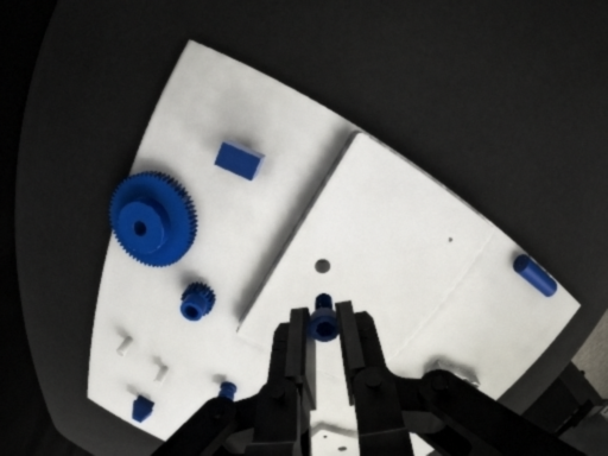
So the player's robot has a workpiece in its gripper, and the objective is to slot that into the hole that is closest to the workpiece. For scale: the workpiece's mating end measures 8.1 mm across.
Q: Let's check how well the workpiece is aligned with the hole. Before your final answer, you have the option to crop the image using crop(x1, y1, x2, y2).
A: crop(250, 240, 370, 360)
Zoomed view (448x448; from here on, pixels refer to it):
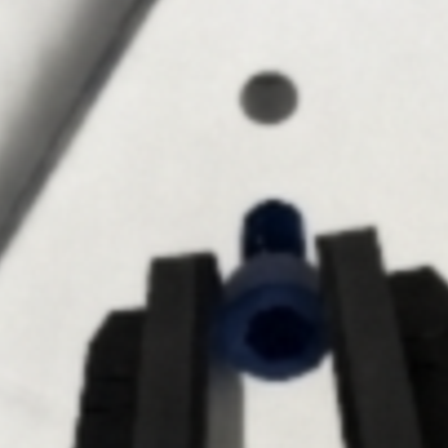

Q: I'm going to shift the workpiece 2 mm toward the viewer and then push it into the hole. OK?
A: Not yet. Swing the workpiece's tail end 8° away from the viewer, pivoting on its leading end. Then make that move, and push it straight in.

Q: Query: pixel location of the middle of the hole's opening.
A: (268, 98)

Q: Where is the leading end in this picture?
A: (272, 226)

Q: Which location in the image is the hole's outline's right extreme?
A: (297, 96)

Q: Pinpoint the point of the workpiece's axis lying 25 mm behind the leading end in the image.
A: (276, 321)

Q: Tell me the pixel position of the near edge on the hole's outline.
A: (267, 72)

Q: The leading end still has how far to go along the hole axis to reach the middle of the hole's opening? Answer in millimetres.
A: 33 mm

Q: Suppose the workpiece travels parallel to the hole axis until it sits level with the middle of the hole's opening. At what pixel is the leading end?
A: (266, 112)

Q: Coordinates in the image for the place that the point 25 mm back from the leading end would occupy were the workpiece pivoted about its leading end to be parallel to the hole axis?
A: (278, 346)
